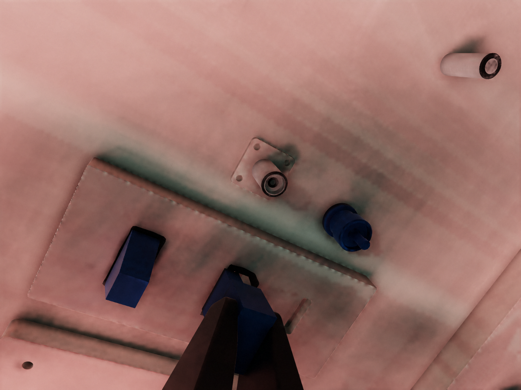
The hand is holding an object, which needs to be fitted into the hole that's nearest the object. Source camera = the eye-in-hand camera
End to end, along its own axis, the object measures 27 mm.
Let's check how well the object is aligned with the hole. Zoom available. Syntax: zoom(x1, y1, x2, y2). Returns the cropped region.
zoom(170, 230, 310, 370)
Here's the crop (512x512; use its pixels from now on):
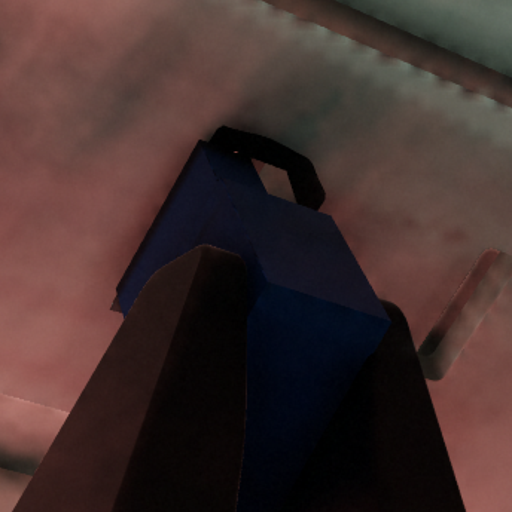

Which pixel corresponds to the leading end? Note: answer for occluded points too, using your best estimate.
(196, 228)

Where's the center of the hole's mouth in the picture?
(228, 239)

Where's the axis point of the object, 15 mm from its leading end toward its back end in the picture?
(232, 320)

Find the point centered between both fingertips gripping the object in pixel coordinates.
(257, 284)

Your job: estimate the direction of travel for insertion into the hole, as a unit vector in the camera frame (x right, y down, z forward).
[-0.22, -0.35, 0.91]

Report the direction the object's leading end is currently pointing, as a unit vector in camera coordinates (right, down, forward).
[-0.30, -0.30, 0.90]

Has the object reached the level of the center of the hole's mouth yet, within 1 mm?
Yes

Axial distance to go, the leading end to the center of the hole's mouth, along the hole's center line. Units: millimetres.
1.0 mm

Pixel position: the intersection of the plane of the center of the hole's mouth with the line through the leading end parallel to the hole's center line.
(195, 222)

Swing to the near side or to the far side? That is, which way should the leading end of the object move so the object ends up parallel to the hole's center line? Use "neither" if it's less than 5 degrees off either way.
neither

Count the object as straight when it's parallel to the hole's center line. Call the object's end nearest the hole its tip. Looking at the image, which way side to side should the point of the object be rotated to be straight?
Right

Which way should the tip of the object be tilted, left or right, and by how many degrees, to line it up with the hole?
Right, 5.1 degrees

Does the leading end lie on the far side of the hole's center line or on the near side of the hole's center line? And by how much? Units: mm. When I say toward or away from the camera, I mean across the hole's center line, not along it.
3.0 mm to the near side

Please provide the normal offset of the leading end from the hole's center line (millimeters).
4.1
